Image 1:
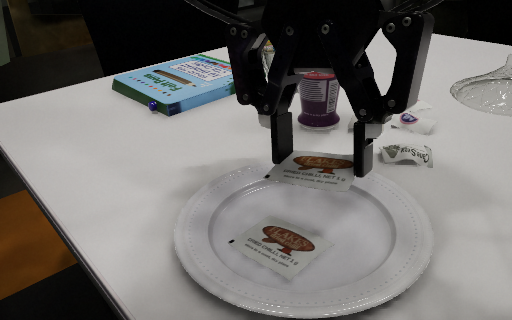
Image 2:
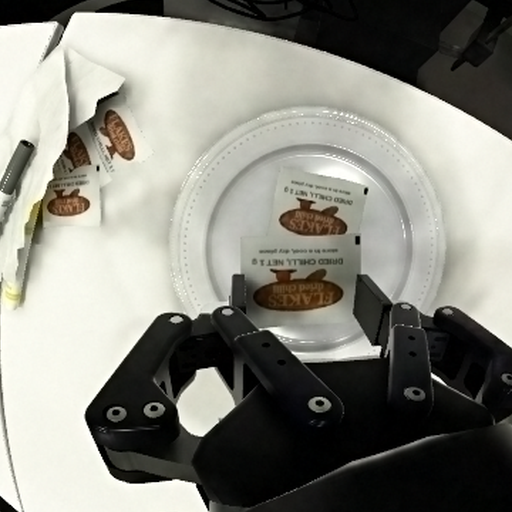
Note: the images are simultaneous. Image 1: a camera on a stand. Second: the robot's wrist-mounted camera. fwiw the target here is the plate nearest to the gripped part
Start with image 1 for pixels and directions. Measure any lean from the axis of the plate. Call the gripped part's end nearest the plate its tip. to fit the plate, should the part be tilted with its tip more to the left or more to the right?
left

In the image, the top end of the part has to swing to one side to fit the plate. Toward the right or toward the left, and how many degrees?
Toward the right, 8.1°

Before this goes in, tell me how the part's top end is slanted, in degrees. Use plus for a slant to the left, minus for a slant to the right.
+8.1°

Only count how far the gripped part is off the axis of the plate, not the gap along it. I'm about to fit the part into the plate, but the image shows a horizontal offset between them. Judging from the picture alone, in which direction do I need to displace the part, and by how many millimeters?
Left, 12.4 mm.

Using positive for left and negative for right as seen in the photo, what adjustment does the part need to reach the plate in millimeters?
+12.4 mm

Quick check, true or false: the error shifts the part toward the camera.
False

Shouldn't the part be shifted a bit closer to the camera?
Yes

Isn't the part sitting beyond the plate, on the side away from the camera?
Yes
